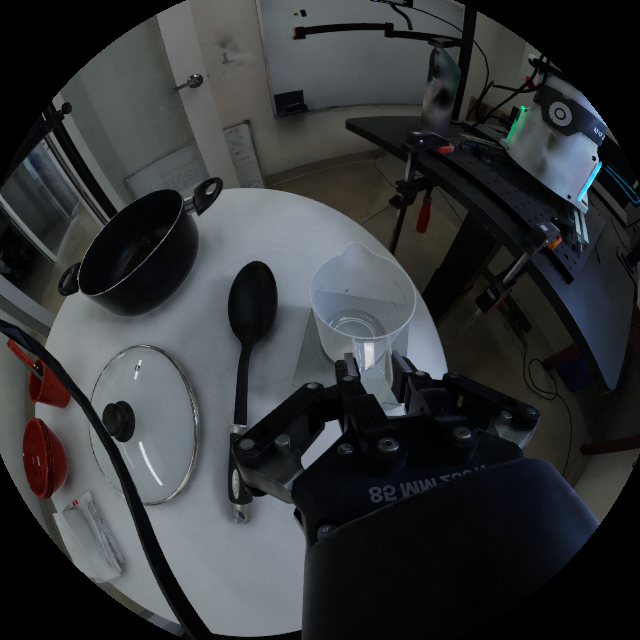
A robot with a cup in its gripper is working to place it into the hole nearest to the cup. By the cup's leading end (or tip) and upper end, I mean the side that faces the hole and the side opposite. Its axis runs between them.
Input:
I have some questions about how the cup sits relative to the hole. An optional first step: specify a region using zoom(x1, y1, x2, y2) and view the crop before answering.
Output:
zoom(260, 260, 430, 430)
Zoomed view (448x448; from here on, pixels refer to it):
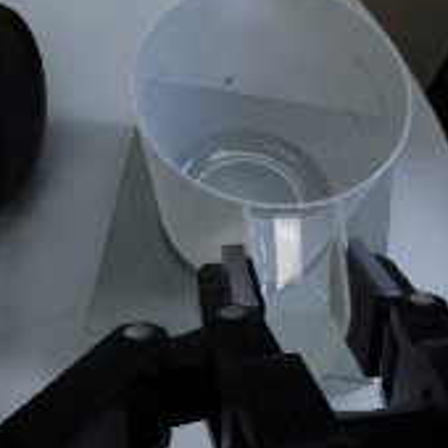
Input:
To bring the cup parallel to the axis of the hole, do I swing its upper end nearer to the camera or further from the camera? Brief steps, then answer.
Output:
Leading end at (246, 209)
50 mm back along its center line: (260, 143)
If it were straight, that would be at (257, 153)
The difference has a component of 11.1 px further from the camera
At about 2.71 px/mm, that's 11.1 / 2.71 = 4.1 mm
Its upper end leans asin(4.1 / 50) = 5° that way, so its leading end points nearer to the camera
=> nearer
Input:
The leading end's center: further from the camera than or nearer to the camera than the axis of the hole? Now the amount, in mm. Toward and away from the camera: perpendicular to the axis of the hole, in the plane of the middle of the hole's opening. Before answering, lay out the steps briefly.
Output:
Leading end at (246, 209), hole at (247, 208)
Gap along the axis ≈ 8.4 mm
Pushed straight in, it lands at (244, 216)
Its miss has a component of 8.5 px nearer to the camera
Scale that way ≈ 2.26 px/mm
Offset = 8.5 / 2.26 = 3.8 mm
=> nearer, 3.8 mm
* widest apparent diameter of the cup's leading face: 154 px
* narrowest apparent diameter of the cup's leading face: 138 px
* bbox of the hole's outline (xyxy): [157, 130, 334, 296]
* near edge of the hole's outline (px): (227, 295)
